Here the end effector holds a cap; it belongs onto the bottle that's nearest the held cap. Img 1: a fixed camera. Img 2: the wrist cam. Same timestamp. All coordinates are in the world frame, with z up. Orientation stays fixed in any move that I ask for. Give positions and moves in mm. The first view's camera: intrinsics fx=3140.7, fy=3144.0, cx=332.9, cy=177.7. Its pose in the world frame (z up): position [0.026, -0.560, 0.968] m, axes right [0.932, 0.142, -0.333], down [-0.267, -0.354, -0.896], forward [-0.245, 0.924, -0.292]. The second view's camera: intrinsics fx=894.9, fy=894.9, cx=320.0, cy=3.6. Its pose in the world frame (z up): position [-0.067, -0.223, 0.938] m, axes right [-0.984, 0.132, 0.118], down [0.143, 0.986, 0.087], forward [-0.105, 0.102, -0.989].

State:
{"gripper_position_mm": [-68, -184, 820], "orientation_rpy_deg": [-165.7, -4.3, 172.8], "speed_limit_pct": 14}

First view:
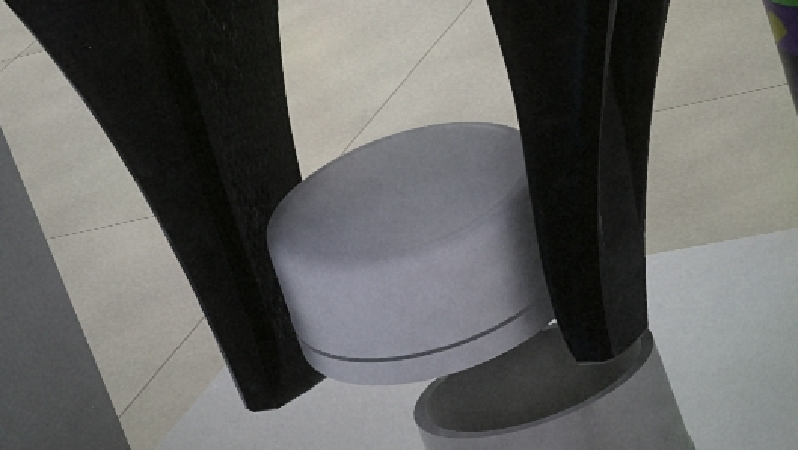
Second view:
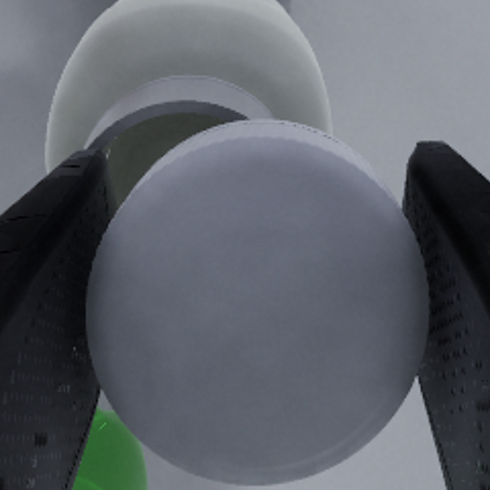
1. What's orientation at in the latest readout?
[-165.7, -4.3, 172.8]
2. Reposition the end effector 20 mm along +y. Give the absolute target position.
[-68, -164, 820]
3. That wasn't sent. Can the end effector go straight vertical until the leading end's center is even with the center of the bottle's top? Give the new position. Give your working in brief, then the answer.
Now at [-68, -184, 820]
Move by [0, 0, -11]
x: -68 + 0 = -68
y: -184 + 0 = -184
z: 820 - 11 = 809
So: [-68, -184, 809]
